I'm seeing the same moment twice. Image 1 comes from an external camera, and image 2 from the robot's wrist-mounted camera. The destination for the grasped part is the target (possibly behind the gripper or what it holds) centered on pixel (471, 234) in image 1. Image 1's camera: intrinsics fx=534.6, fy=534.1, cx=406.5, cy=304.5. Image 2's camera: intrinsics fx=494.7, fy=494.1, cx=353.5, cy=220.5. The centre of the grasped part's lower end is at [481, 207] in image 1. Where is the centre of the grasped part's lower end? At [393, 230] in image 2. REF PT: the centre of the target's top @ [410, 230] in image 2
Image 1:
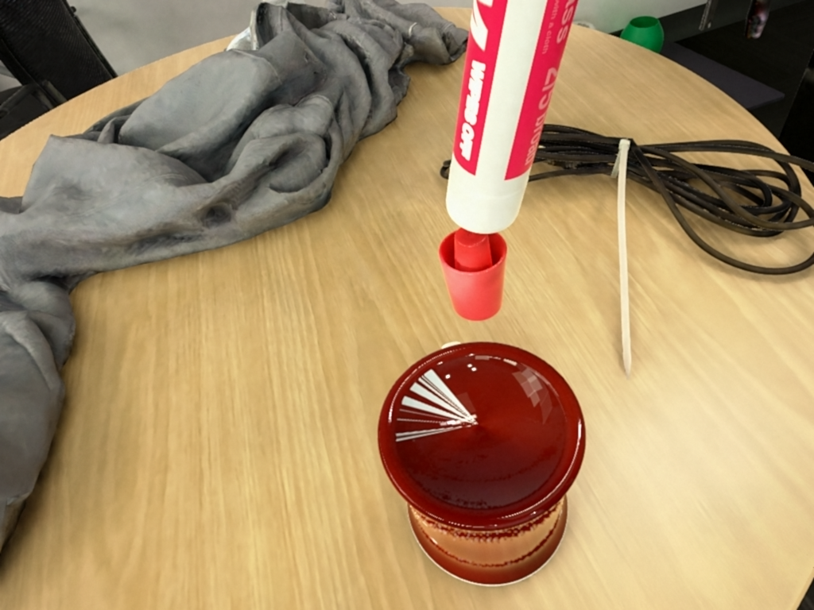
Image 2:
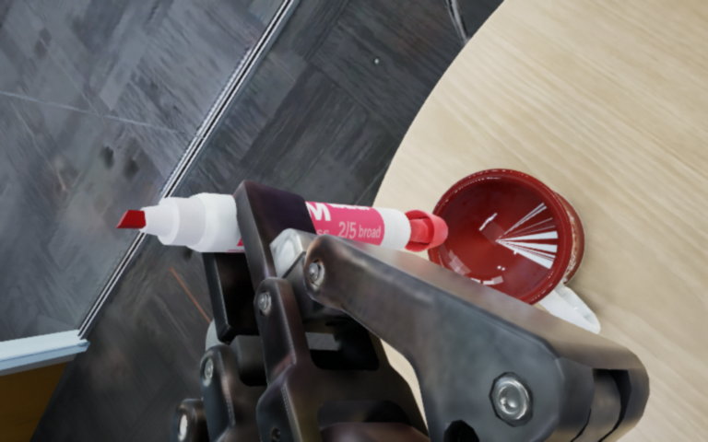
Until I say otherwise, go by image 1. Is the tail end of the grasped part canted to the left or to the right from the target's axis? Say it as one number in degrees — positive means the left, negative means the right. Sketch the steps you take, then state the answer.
Leading end at [481, 207]
30 mm back along its center line: [503, 104]
If it were straight, that would be at [476, 95]
The difference has a component of 26.4 px to the right
At about 4.94 px/mm, that's 26.4 / 4.94 = 5.3 mm
Its tail end leans asin(5.3 / 30) = 10° that way, so its leading end points to the left
So: -10
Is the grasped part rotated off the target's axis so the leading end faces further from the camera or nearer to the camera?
further
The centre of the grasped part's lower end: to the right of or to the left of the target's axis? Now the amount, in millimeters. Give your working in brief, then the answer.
Leading end at [481, 207], target at [471, 234]
Gap along the axis ≈ 10.1 mm
Pushed straight on, it lands at [483, 236]
Its miss has a component of 11.8 px to the right
Scale that way ≈ 3.79 px/mm
Offset = 11.8 / 3.79 = 3.1 mm
So: right, 3.1 mm
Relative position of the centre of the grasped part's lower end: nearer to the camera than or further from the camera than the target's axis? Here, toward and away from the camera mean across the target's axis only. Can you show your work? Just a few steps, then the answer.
Image 1: leading end at [481, 207], target at [471, 234]
Image 2: leading end at [393, 230], target at [410, 230]
Let g be the gap along the axis, d the offset away from image 1's camera, and s the offset to the right in image 1
s ≈ 3.1 mm
In image 1 it looks 6.4 mm out along the axis: 0.73 g + 0.68 d - 0.01 s = 6.4
In image 2 it looks 0.4 mm across the axis (down is positive): 0.87 d + 0.5 s = 0.4
Solving: g = 10.0 mm, d = -1.3 mm
So: nearer
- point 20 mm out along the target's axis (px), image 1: [466, 172]
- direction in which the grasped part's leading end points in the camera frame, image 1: [-0.03, 0.55, 0.84]
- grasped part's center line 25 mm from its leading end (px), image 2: [353, 229]
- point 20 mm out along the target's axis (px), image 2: [390, 229]
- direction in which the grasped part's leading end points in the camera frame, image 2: [0.66, 0.04, 0.75]
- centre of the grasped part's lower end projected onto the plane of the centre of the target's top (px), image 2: [403, 231]
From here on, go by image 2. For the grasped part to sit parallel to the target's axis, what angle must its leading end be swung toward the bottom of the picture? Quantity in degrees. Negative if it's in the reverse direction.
0
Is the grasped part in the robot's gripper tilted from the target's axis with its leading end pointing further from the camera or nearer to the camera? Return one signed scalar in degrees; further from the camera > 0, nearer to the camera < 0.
-12
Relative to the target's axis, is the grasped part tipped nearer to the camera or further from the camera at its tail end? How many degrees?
further, 12°
